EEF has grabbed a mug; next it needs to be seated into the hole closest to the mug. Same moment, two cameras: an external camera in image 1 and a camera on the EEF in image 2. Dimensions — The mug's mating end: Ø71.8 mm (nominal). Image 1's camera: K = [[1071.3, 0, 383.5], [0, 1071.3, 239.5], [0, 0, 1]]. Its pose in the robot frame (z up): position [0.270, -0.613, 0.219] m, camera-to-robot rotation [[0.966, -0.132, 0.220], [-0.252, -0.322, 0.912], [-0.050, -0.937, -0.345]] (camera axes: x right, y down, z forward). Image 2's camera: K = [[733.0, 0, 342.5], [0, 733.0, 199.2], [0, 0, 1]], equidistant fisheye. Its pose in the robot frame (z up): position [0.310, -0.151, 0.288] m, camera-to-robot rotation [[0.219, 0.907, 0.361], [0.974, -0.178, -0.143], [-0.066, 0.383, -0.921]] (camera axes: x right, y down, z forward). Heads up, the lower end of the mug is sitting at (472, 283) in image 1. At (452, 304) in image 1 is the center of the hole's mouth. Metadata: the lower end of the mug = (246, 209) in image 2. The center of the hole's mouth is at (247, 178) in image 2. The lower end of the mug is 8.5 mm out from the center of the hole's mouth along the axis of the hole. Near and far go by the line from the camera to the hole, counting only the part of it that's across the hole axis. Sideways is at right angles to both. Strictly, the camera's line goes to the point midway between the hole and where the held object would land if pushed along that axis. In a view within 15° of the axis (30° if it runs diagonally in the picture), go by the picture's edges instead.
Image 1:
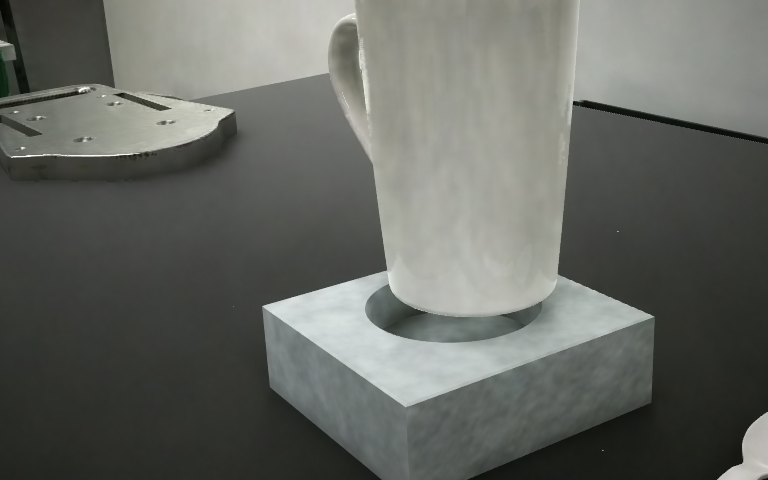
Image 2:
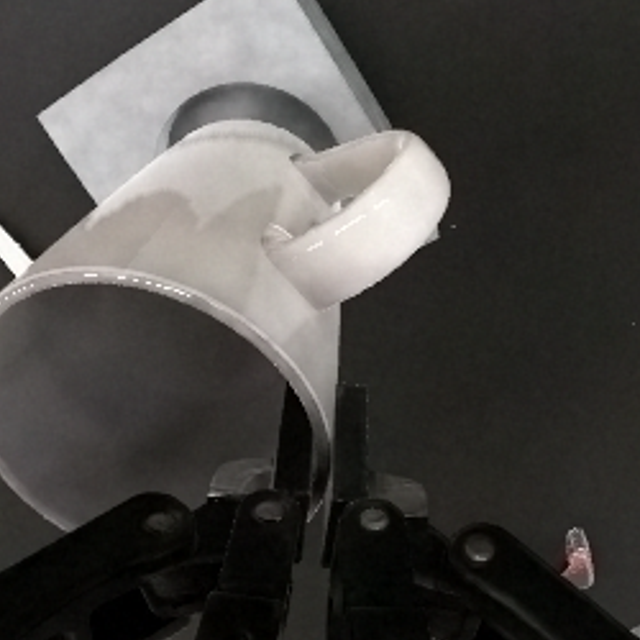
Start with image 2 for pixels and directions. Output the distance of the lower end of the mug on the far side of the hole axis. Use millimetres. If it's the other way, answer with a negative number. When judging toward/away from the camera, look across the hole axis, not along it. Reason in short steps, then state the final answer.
Image 2: leading end at (246, 209), hole at (247, 178)
Image 1: leading end at (472, 283), hole at (452, 304)
Let g be the gap along the axis, d the offset away from image 2's camera, and s the offset to the right in image 2
s ≈ 4.8 mm
In image 2 it looks 9.8 mm out along the axis: 0.4 g + 0.92 d - 0.02 s = 9.8
In image 1 it looks 8.4 mm out along the axis: 0.92 g - 0.15 d + 0.37 s = 8.4
Solving: g = 8.4 mm, d = 7.1 mm
So: +7.1
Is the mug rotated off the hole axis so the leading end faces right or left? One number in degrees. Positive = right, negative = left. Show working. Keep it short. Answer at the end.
Leading end at (246, 209)
50 mm back along its center line: (214, 273)
If it were straight, that would be at (216, 274)
The difference has a component of 2.0 px left
At about 3.3 px/mm, that's 2.0 / 3.3 = 0.6 mm
Its tail end leans asin(0.6 / 50) = 1° that way, so its leading end points right
So: +1
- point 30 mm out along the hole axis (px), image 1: (450, 236)
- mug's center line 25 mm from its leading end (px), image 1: (471, 226)
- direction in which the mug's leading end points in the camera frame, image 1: [0.05, 0.93, 0.36]
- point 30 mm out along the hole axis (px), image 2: (230, 211)
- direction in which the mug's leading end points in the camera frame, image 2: [0.08, -0.38, 0.92]
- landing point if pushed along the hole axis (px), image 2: (250, 200)
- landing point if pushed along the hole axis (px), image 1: (472, 301)
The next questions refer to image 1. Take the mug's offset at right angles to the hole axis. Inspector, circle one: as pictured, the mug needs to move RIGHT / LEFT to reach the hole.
Left
